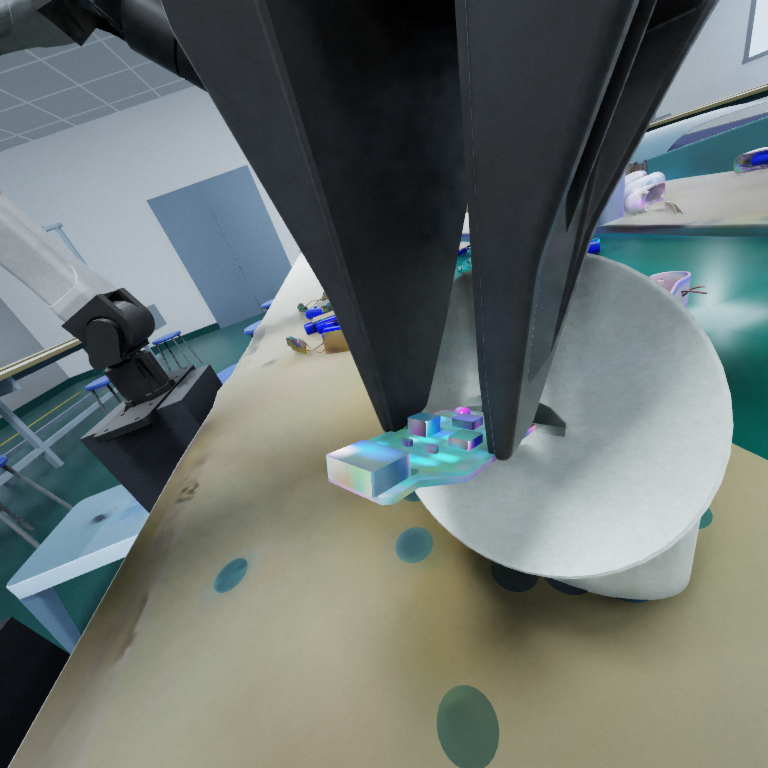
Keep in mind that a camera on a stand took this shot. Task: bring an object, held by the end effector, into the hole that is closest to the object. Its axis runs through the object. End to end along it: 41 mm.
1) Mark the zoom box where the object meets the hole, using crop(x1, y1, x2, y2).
crop(340, 210, 710, 580)
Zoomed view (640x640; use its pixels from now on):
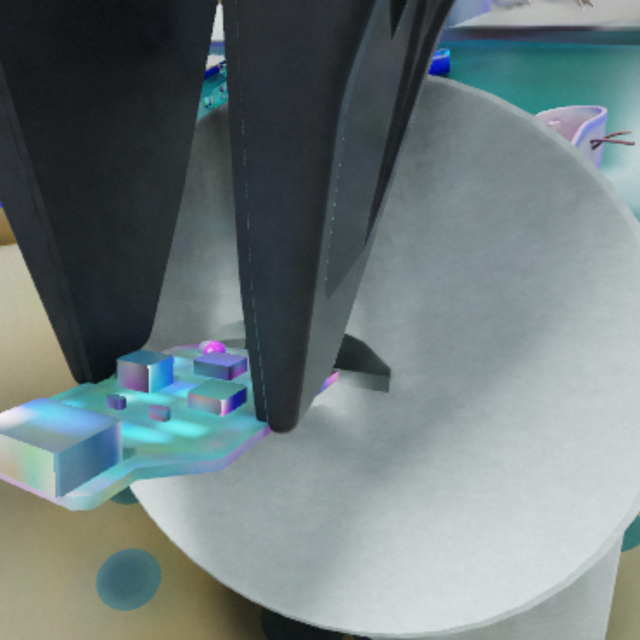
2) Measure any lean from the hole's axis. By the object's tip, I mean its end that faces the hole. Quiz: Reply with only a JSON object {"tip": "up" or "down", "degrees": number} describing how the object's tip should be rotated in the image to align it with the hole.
{"tip": "down", "degrees": 9}
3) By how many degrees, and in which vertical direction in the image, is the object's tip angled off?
9° up
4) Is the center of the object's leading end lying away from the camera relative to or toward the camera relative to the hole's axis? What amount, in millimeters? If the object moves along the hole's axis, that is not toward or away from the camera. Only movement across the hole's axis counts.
0 mm
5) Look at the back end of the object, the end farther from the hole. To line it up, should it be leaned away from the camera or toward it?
Toward it
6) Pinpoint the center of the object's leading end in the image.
[259, 352]
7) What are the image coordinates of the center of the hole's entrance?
[286, 347]
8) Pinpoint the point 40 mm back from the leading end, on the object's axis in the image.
[21, 477]
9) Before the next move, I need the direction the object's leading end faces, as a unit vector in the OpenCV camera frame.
[0.67, -0.16, 0.72]
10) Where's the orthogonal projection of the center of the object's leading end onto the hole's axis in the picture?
[262, 350]
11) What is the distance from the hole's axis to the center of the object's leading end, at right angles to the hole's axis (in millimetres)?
0 mm
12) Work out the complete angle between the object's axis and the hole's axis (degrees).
10 deg
